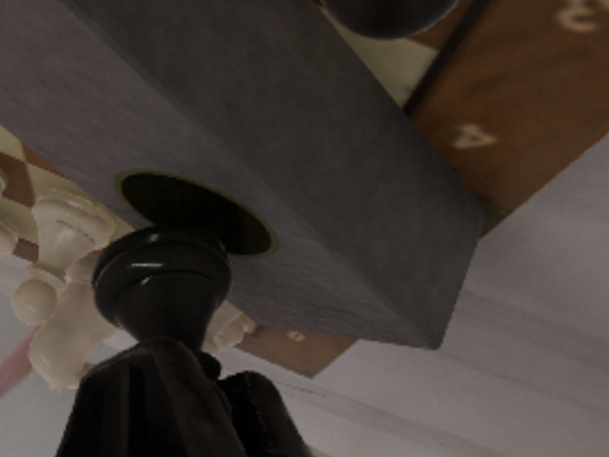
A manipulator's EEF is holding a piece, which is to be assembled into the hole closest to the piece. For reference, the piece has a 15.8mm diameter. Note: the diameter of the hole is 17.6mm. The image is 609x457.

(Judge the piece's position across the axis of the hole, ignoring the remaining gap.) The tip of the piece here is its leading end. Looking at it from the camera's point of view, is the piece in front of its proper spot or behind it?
behind
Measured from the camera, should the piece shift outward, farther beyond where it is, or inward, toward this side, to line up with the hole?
Inward
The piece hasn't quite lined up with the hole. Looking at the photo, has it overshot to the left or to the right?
It has overshot to the left.
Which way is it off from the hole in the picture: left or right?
Left
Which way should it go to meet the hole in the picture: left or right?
Right
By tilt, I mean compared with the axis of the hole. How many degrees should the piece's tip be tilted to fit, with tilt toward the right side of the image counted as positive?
29°
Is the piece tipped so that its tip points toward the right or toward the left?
Its tip points toward the left.
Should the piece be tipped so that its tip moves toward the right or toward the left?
Its tip should move toward the right.
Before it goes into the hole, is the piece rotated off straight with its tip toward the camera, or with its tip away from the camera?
It's rotated with its tip away from the camera.
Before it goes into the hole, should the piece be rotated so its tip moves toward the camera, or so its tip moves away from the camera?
It should be rotated so its tip moves toward the camera.
